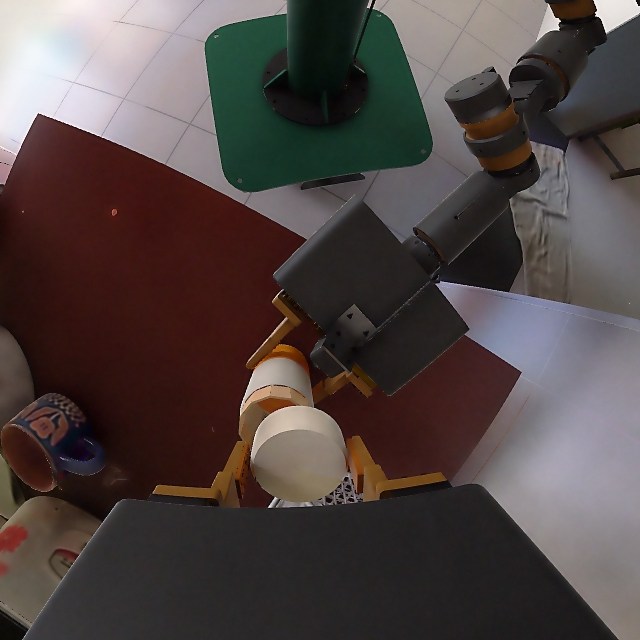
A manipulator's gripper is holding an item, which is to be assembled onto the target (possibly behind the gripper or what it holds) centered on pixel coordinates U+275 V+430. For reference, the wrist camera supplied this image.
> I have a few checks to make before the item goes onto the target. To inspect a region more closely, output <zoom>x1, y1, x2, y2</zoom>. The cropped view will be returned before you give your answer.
<zoom>180, 310, 420, 550</zoom>
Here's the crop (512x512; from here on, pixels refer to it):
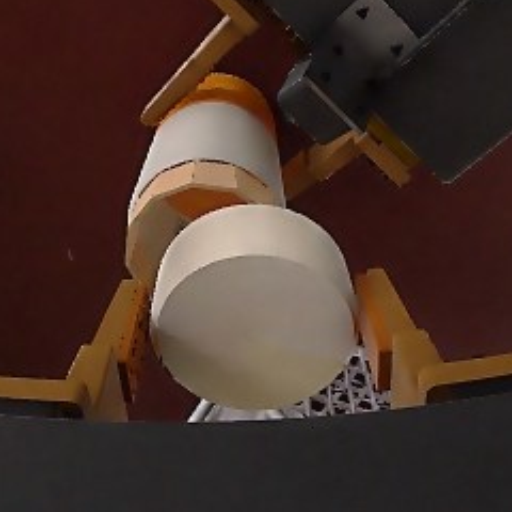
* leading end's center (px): (253, 289)
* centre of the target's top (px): (204, 256)
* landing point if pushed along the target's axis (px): (252, 255)
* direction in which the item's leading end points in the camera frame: [-0.07, -0.18, 0.98]
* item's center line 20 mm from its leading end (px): (255, 331)

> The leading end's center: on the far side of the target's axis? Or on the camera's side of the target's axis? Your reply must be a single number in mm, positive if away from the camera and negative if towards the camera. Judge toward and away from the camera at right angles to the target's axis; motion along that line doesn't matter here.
-1.2
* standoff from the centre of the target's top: 19.4 mm
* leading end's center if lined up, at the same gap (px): (201, 290)

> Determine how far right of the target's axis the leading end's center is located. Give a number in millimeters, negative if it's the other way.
14.0
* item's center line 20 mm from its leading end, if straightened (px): (255, 330)
